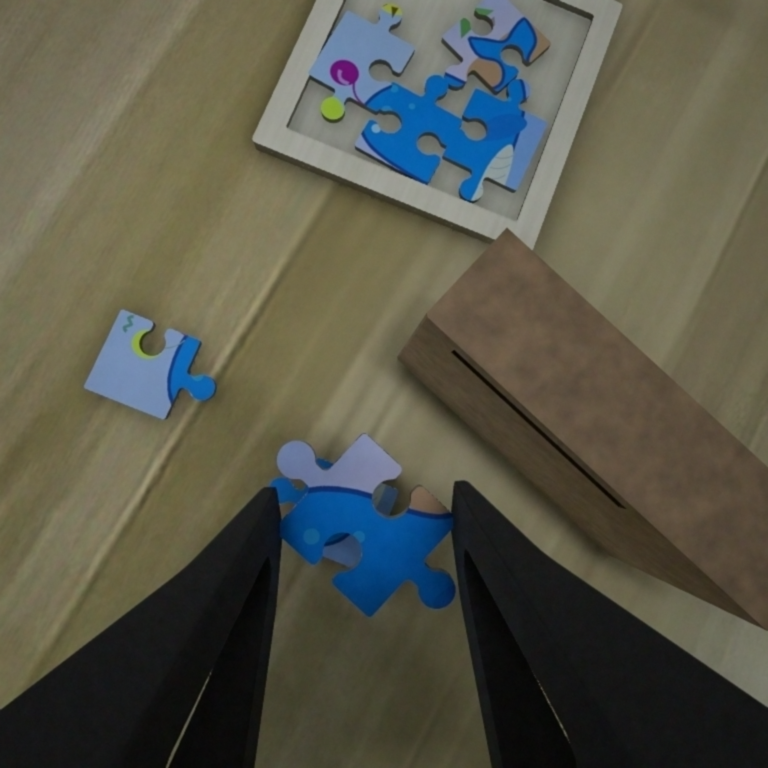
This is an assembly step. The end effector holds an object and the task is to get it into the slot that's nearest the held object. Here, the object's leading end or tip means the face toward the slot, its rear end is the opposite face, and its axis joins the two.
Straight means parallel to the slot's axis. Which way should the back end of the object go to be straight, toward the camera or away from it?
Toward the camera, by 5.2°.

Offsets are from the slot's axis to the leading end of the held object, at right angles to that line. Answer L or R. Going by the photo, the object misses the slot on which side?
L

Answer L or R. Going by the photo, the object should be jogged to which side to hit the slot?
R
